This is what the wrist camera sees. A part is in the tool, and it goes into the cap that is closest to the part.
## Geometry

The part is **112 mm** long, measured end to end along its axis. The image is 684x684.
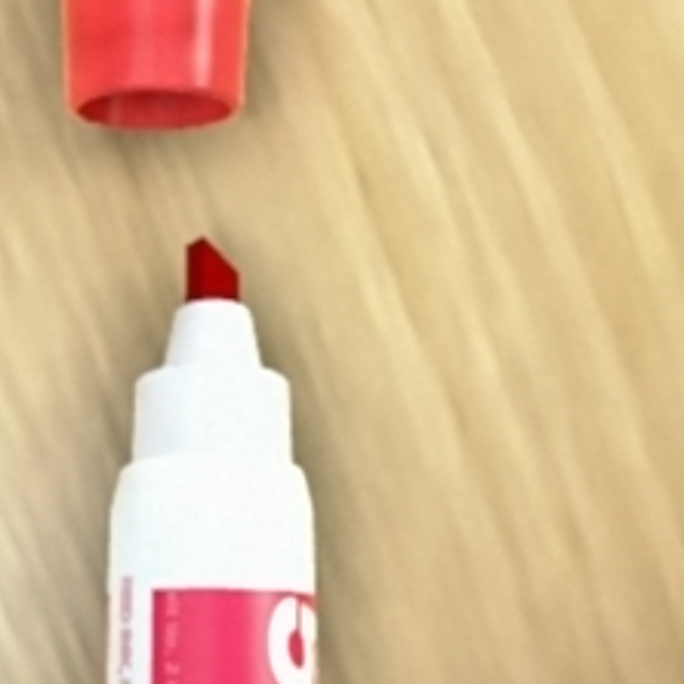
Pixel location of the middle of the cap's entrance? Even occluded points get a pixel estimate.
(153, 110)
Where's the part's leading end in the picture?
(205, 243)
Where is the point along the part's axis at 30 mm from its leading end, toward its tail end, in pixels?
(203, 586)
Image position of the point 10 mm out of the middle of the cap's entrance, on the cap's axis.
(152, 224)
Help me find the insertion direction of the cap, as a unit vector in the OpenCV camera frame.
[0.00, -1.00, 0.04]
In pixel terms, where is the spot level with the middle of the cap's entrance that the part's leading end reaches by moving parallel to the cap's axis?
(205, 123)
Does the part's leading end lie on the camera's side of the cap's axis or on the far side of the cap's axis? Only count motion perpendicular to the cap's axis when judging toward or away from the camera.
far side
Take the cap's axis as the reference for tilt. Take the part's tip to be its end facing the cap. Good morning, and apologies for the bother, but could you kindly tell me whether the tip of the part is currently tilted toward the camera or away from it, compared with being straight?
Away
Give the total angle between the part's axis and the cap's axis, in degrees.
16.5°
